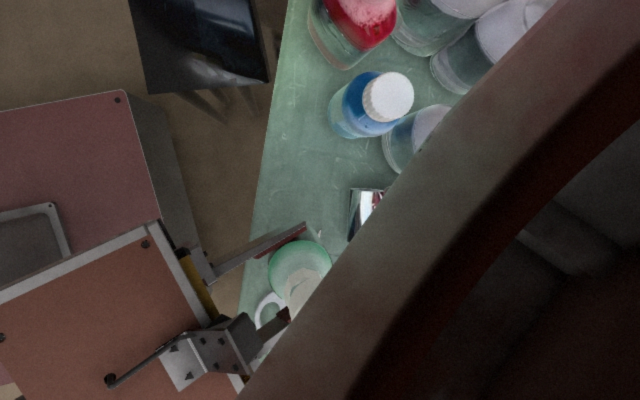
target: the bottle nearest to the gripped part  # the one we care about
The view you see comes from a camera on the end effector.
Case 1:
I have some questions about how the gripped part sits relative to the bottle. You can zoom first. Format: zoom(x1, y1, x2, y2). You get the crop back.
zoom(270, 250, 370, 350)
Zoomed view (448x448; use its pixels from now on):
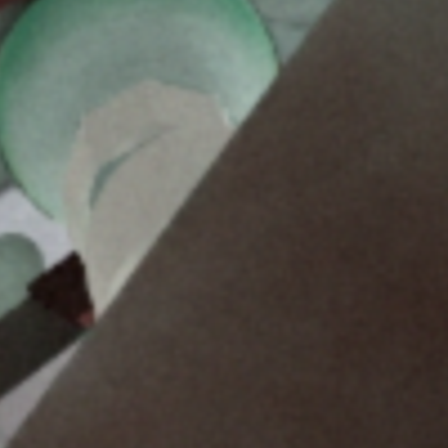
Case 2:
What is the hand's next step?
Tilt the gripped part's tail end 4° away from the viewer, pivoting on its leading end. Shift the gripped part 4.0 mm to the left and 3.0 mm toward the viewer. Then slide it straight on.
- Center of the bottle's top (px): [168, 219]
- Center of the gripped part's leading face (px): [208, 243]
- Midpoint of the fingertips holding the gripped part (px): [281, 332]
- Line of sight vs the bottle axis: 24°
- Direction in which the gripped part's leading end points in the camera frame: [-0.12, -0.06, 0.99]
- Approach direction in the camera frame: [-0.14, -0.13, 0.98]
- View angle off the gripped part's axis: 21°
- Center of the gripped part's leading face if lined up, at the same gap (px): [171, 231]
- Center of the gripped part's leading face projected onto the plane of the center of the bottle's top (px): [204, 231]
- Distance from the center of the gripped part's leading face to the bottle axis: 5.0 mm
